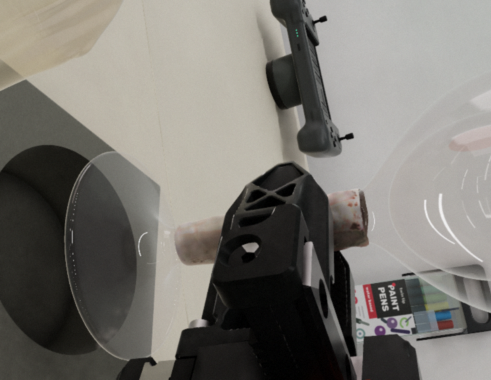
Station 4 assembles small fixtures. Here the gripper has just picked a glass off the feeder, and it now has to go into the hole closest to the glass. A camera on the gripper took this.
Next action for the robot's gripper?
Tilt the glass's back end 4° up in the image and 4° toward the camera, pivoting on its leading end. Shift the glass 7 mm up in the image. Then push it straight in.
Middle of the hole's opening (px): (73, 246)
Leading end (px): (130, 253)
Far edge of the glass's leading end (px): (174, 240)
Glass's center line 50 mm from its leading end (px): (273, 230)
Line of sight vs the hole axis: 50°
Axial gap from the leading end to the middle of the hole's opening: 21 mm
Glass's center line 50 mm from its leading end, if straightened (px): (267, 220)
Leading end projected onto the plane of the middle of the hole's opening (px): (79, 265)
